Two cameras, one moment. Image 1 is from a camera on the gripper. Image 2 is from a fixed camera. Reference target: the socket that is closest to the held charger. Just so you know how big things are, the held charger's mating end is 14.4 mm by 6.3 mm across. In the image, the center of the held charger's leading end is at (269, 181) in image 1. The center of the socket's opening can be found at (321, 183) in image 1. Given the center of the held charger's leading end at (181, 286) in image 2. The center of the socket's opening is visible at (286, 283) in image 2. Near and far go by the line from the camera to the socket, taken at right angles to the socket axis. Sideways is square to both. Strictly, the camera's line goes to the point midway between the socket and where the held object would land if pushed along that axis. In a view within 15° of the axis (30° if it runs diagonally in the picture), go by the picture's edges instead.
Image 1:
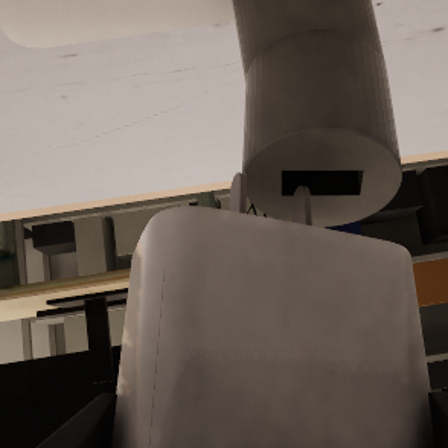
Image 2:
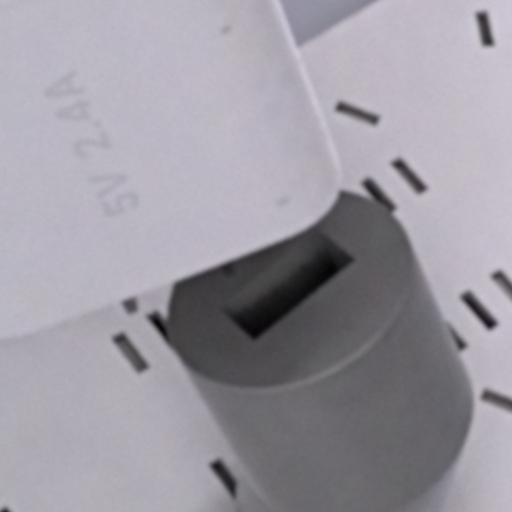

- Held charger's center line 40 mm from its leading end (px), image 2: (76, 72)
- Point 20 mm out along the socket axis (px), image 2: (233, 178)
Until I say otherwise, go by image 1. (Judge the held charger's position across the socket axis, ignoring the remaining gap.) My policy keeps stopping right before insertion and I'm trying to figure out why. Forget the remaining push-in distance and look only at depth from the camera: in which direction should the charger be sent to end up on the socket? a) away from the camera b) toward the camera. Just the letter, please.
a
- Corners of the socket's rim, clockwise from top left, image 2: (217, 307), (318, 228), (356, 259), (254, 341)
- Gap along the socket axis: 5 mm
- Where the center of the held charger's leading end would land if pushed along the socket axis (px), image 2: (194, 309)
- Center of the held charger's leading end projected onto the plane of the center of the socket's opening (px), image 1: (269, 163)
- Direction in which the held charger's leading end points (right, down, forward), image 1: [0.00, -0.83, 0.56]
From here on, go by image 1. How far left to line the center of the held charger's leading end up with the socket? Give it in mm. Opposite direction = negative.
-10
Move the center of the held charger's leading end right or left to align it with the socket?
Right
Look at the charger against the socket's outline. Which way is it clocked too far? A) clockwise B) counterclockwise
A
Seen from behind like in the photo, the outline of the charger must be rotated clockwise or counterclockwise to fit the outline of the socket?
counterclockwise
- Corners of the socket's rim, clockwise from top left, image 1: (281, 170), (363, 170), (360, 195), (281, 195)
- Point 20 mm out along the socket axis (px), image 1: (325, 267)
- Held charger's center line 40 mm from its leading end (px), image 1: (272, 388)
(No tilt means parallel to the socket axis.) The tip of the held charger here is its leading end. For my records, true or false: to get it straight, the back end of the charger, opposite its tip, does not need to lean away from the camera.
True
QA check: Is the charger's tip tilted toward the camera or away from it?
The tip is tilted 5° toward the camera.
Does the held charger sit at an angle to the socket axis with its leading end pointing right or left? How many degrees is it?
Left, 1 degree
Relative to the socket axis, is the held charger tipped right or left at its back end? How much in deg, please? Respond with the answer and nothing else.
Right, 1 degree
